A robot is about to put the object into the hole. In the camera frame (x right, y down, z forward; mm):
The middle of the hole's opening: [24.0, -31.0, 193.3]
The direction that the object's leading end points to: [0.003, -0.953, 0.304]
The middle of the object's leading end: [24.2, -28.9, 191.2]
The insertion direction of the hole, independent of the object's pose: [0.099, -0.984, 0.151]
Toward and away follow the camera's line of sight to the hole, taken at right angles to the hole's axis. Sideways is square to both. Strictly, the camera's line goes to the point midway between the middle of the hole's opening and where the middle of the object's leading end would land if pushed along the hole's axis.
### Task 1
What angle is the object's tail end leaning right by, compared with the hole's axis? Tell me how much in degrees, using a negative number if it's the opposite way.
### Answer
6
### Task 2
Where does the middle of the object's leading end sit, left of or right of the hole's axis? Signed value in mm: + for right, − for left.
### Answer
0.6
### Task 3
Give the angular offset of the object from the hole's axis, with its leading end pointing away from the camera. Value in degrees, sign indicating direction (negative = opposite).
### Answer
8
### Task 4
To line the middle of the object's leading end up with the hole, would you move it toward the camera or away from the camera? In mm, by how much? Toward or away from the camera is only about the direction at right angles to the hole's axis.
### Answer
Away, 1.7 mm
